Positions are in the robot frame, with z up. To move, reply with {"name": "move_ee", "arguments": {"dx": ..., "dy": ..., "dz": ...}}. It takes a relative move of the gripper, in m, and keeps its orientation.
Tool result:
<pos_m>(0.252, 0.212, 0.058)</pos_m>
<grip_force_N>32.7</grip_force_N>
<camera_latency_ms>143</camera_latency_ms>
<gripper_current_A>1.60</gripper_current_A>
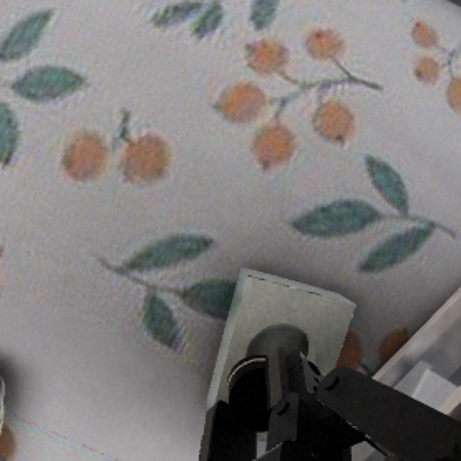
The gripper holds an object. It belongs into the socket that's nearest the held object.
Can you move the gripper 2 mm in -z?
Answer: {"name": "move_ee", "arguments": {"dx": 0.000, "dy": 0.000, "dz": -0.002}}
